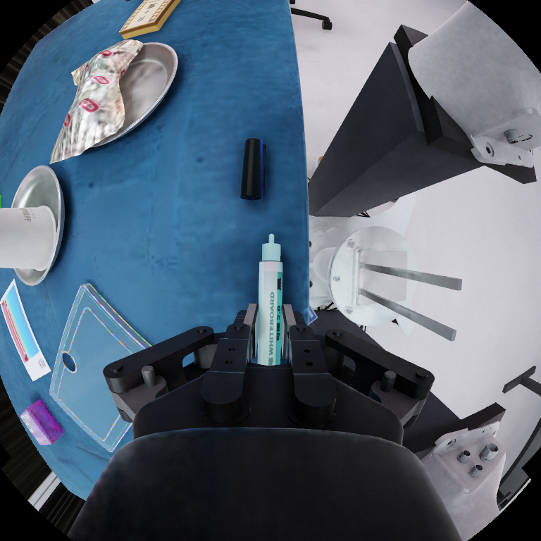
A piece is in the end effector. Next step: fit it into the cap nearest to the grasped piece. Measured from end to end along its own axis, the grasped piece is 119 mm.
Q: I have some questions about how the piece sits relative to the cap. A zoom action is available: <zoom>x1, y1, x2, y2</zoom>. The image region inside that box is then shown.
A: <zoom>200, 160, 330, 290</zoom>
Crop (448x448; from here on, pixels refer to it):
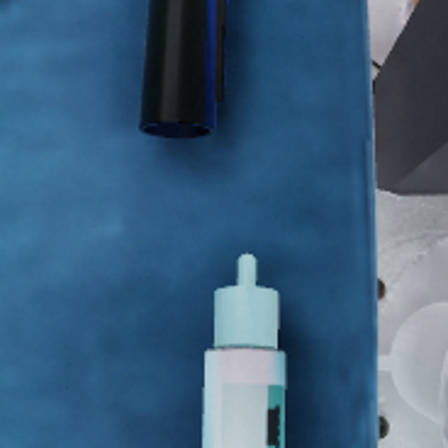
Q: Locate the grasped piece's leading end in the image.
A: (247, 253)
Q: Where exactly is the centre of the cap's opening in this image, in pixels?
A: (177, 130)
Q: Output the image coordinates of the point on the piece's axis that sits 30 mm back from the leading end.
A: (244, 402)
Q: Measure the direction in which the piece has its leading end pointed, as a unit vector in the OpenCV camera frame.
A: [0.02, -1.00, 0.06]
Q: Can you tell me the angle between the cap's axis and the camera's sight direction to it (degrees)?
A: 77 deg
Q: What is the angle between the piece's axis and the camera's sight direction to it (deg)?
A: 77 deg
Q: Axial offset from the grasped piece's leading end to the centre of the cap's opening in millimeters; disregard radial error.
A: 26.4 mm
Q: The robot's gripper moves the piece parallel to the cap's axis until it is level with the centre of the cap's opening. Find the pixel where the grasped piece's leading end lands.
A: (250, 126)
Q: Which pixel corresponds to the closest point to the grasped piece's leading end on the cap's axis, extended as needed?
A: (173, 254)
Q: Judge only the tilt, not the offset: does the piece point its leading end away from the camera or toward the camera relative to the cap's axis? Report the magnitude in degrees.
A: Away, 9 deg
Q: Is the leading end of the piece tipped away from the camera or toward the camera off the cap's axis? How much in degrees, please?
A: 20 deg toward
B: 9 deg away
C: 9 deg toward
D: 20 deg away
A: B
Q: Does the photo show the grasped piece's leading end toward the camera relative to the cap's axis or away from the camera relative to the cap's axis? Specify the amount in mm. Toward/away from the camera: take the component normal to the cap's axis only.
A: Unclear from this view: probably between 10.0 mm toward and 0.0 mm. I'd look again from closer, or from another side.
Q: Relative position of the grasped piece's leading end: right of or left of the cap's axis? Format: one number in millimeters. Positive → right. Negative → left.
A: 15.0
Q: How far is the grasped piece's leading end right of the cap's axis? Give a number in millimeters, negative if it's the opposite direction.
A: 15.0
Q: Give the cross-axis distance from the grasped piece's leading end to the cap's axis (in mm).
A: 16.0 mm
